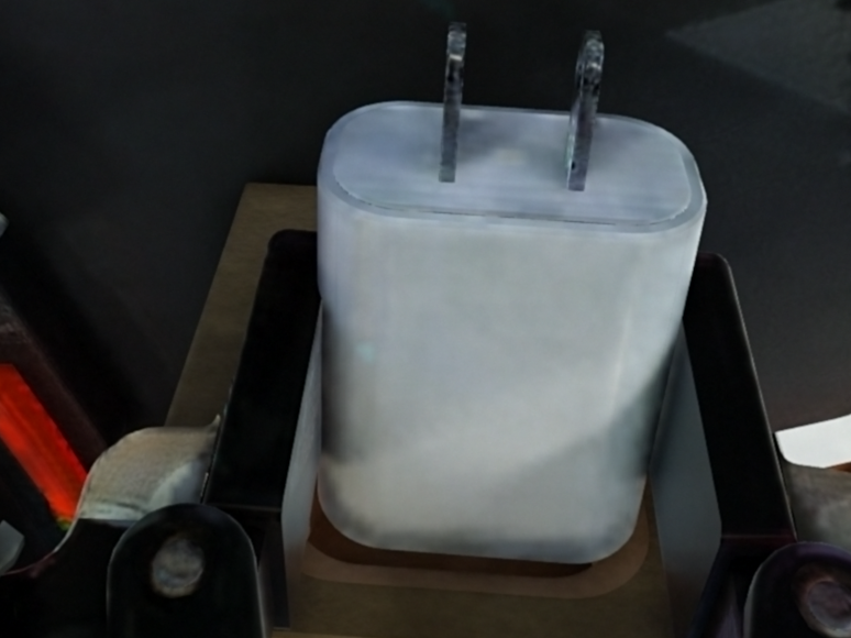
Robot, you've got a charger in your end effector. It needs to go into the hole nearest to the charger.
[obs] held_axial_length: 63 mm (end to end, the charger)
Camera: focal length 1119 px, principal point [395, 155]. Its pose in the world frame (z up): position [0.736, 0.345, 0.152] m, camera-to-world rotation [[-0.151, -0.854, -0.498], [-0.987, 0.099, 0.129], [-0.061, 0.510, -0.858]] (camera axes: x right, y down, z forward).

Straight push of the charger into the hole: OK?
No. Move the charger 2.7 mm left and 1.6 mm away from the camera. Then slide it straight in.
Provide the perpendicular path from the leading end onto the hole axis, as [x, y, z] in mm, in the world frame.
[0.5, 2.6, -1.8]
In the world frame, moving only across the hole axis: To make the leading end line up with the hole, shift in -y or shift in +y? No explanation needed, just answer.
+y
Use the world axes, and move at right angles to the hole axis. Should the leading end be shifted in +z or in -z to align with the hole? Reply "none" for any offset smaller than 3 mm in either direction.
none
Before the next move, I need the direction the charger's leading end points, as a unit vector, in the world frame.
[-0.98, 0.19, -0.02]
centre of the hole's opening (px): [453, 492]
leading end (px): [476, 482]
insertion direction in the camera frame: [-0.03, 0.86, 0.51]
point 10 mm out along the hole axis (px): [457, 434]
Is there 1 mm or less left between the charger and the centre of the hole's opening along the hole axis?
no
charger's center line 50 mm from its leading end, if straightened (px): [507, 133]
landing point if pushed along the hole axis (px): [474, 504]
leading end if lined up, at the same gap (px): [455, 470]
